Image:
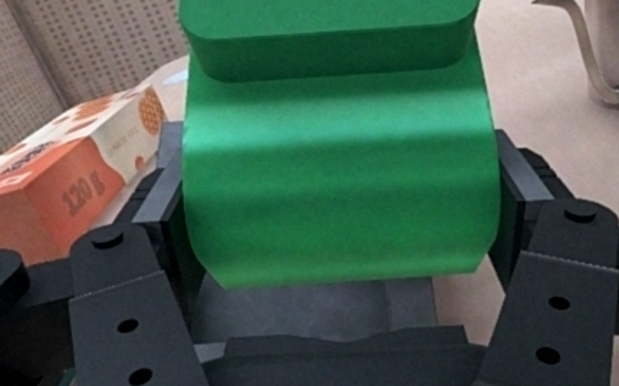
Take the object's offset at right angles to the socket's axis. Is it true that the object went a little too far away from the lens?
Yes
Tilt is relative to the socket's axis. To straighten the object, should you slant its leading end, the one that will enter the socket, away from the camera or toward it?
toward
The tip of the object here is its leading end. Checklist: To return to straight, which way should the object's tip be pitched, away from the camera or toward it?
The tip should be pitched 3° toward the camera.
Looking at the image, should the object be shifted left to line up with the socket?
Yes
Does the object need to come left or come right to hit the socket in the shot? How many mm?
Left, 19.6 mm
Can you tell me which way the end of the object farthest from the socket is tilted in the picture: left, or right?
Left
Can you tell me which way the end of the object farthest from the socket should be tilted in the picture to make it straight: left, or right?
Right
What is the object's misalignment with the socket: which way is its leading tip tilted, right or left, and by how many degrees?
Right, 2 degrees
